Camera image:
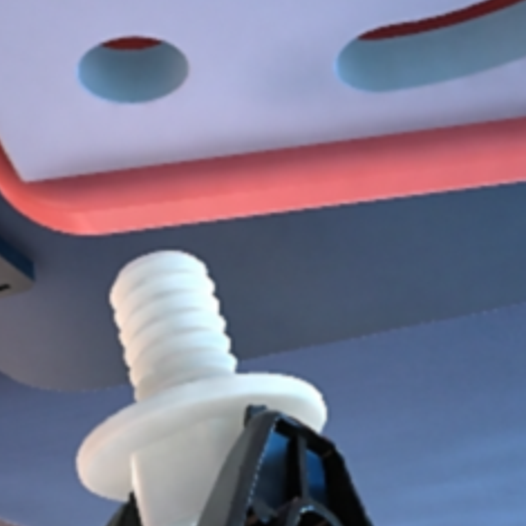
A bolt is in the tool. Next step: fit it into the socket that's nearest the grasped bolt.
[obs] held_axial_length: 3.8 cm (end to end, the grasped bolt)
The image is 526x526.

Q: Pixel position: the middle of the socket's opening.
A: [133, 71]
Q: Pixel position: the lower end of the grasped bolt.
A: [157, 271]
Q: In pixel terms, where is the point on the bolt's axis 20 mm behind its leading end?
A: [191, 399]
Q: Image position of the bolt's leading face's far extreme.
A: [159, 294]
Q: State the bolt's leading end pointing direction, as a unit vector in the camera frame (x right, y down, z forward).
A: [-0.25, -0.88, 0.41]
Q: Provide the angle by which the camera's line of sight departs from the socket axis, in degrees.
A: 55
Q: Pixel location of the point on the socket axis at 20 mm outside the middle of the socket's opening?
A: [143, 198]
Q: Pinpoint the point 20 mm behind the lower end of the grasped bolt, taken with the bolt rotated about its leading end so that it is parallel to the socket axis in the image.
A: [167, 407]
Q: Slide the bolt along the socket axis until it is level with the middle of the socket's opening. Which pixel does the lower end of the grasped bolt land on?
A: [144, 107]
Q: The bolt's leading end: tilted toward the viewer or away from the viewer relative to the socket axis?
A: Away
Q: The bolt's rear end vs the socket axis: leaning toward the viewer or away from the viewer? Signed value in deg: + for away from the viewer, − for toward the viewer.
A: -5
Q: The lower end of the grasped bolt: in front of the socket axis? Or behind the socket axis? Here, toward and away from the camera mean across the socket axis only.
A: Behind
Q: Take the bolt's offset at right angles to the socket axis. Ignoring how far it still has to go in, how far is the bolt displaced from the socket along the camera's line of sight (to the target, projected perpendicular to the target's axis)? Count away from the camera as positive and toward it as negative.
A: +9 mm
